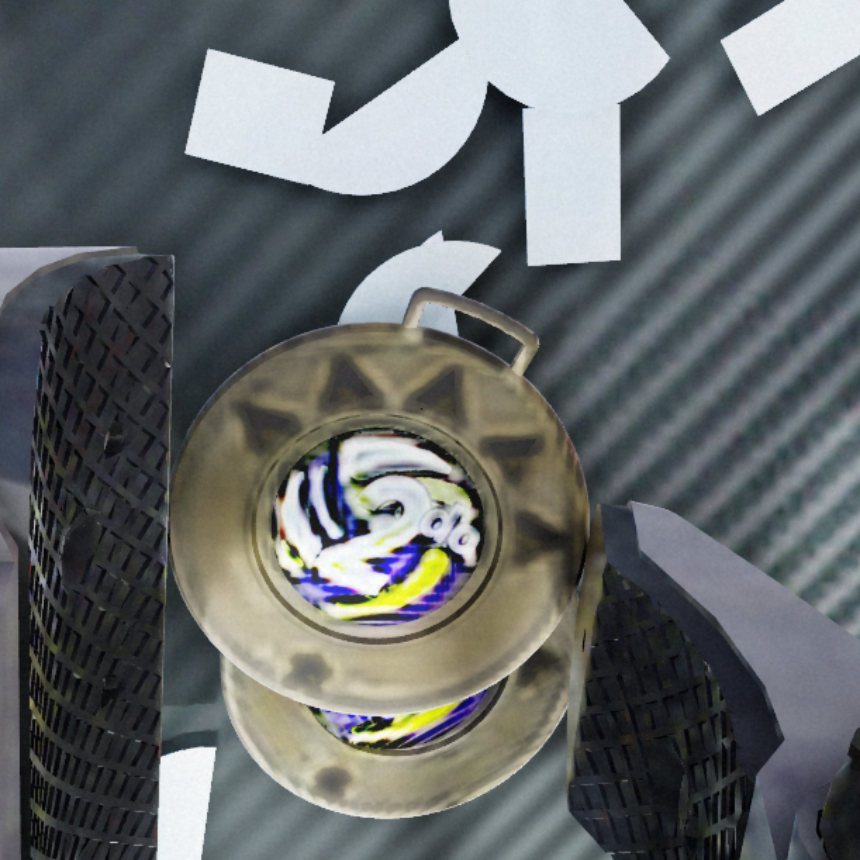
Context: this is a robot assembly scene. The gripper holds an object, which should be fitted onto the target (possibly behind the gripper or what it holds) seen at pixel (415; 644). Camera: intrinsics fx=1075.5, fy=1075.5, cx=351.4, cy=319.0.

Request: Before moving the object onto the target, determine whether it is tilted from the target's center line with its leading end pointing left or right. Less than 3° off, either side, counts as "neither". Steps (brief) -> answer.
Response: Leading end at (384, 505)
10 mm back along its center line: (385, 557)
If it were straight, that would be at (403, 553)
The difference has a component of 18.2 px left
At about 12.34 px/mm, that's 18.2 / 12.34 = 1.5 mm
Its tail end leans asin(1.5 / 10) = 9° that way, so its leading end points right
Answer: right

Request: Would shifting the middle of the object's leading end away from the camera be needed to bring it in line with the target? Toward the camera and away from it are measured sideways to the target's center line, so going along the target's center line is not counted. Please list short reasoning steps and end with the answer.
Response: Leading end at (384, 505), target at (415, 644)
Gap along the axis ≈ 7.6 mm
Pushed straight on, it lands at (372, 475)
Its miss has a component of 173.5 px toward the camera
Scale that way ≈ 9.2 px/mm
Offset = 173.5 / 9.2 = 18.9 mm
Answer: yes
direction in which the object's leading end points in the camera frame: [0.02, -0.25, 0.97]
